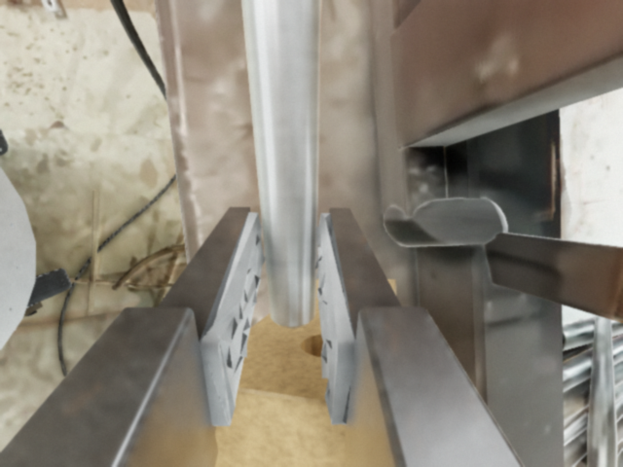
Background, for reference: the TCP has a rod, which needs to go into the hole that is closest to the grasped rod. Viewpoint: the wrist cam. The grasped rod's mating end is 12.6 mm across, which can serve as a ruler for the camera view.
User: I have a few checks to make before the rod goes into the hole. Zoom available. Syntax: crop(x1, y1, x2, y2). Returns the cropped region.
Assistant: crop(130, 110, 470, 450)
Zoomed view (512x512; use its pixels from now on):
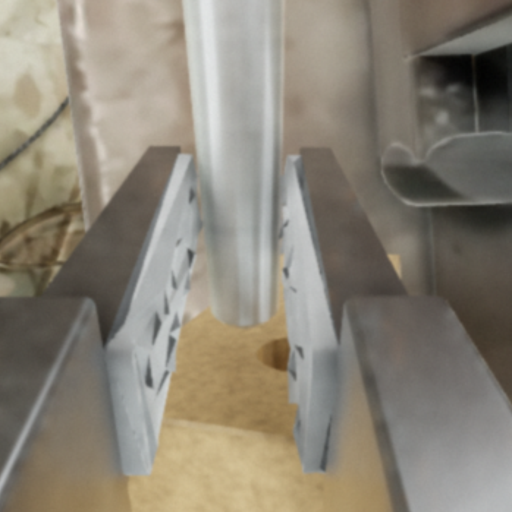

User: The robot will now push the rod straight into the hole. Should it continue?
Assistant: No. Swing the rod's tail end 14° further from the camera, pivoting on its leading end. Move the rod 9.2 mm to the right and 5.3 mm further from the camera. Then guide it straight in.

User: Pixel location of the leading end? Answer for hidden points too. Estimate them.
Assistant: (245, 313)

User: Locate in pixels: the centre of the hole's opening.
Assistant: (300, 353)

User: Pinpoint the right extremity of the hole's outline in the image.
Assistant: (343, 352)

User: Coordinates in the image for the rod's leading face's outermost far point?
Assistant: (246, 295)

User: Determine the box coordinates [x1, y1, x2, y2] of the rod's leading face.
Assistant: [211, 295, 278, 334]

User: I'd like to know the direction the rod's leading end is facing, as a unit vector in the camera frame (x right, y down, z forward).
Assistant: [0.01, 0.95, 0.32]

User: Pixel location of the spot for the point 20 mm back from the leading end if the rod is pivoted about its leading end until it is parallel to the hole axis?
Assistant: (242, 192)

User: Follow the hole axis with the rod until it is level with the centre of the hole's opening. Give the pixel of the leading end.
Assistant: (246, 367)

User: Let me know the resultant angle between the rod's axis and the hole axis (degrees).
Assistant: 14

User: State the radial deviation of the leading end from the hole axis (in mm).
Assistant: 10.6
